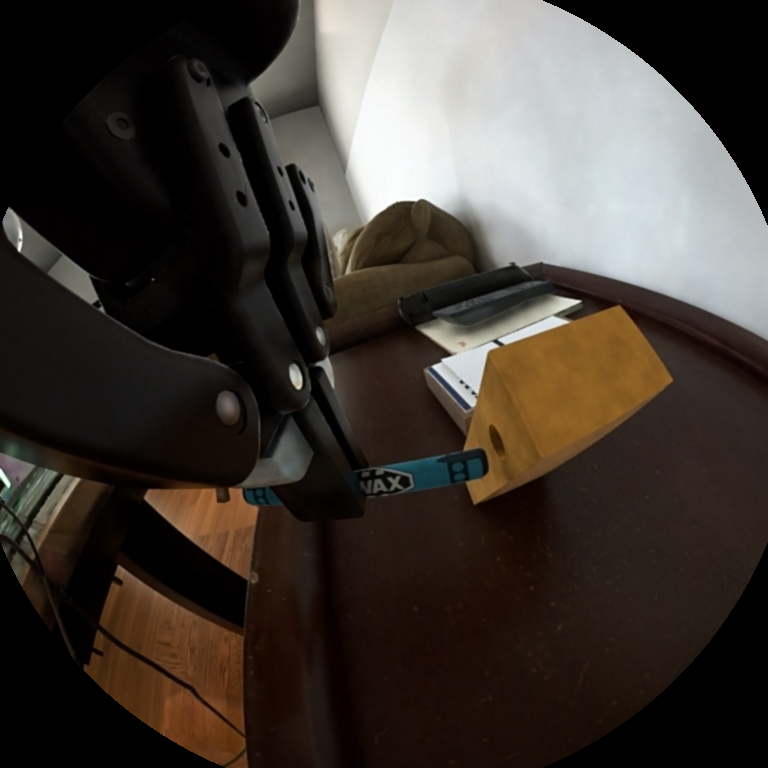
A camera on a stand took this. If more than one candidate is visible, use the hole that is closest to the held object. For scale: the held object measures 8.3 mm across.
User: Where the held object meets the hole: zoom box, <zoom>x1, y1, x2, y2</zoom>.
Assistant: <zoom>370, 400, 520, 550</zoom>
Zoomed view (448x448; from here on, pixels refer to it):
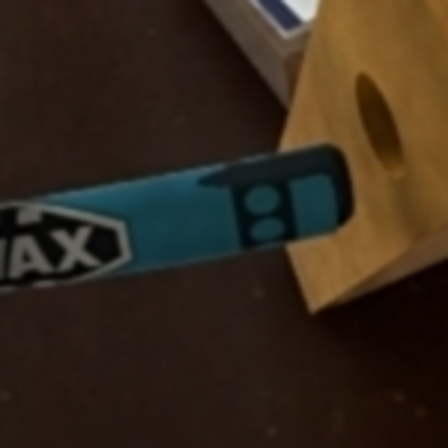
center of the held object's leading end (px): (351, 180)
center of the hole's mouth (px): (378, 125)
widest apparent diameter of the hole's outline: 112 px
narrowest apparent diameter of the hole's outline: 31 px
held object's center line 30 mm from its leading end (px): (27, 241)
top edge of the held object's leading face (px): (343, 139)
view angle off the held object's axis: 83°
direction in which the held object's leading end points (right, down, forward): [0.96, -0.22, -0.17]
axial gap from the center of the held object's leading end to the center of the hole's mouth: 3.6 mm
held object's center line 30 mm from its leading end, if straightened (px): (31, 292)
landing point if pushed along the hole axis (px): (388, 165)
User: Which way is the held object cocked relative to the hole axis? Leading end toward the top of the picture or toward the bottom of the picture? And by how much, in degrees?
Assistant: down, 9°
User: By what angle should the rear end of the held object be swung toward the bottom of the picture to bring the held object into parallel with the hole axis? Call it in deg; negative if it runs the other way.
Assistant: 9
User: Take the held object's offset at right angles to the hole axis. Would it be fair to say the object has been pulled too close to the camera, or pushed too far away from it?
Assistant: pushed
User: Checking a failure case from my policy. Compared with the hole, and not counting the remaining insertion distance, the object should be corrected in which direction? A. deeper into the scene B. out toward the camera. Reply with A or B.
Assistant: B
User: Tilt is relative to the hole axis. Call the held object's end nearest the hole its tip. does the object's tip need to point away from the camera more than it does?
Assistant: yes
